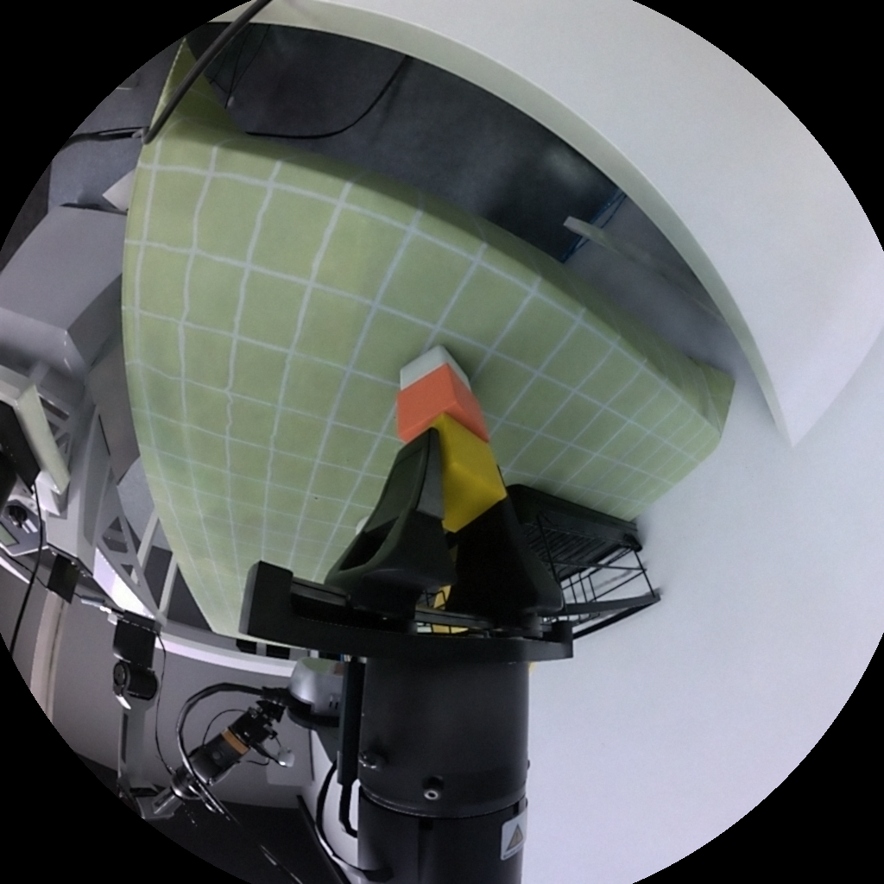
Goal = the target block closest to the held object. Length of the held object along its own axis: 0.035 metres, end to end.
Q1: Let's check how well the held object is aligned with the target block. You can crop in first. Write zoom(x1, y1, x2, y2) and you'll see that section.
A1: zoom(360, 400, 530, 570)
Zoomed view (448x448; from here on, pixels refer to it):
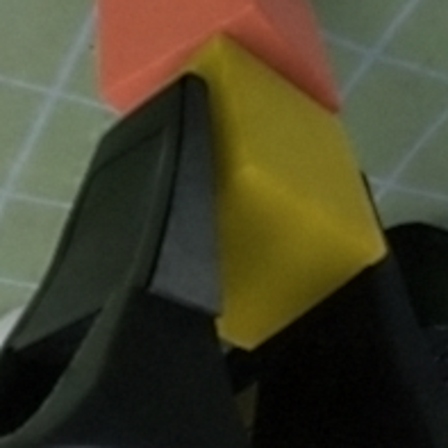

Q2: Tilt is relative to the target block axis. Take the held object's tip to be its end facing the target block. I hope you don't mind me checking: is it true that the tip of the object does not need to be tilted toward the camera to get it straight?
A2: No

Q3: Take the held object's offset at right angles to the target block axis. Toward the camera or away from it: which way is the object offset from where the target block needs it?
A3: Away

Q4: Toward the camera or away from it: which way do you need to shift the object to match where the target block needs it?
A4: Toward

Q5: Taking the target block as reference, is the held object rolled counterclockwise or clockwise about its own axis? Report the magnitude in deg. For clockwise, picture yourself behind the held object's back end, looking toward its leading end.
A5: counterclockwise, 12 degrees

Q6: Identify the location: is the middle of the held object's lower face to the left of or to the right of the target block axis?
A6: left

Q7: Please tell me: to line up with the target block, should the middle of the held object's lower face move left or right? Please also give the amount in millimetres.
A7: right, 1.5 mm

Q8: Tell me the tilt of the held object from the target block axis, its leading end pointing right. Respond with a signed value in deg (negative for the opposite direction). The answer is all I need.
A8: -1

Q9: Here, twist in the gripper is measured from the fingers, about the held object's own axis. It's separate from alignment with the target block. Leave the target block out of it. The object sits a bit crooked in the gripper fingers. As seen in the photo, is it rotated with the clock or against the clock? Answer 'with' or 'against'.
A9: with

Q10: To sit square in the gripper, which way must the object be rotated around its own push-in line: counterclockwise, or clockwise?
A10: It must be rotated counterclockwise, by 5 degrees.
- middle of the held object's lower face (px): [222, 132]
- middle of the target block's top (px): [225, 105]
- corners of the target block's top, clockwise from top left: [96, 97], [256, 4], [346, 112], [200, 187]
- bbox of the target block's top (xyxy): [96, 4, 346, 187]
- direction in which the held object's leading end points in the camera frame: [-0.13, -0.63, 0.76]
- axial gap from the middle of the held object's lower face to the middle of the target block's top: 3.3 mm
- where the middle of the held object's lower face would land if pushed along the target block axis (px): [219, 120]
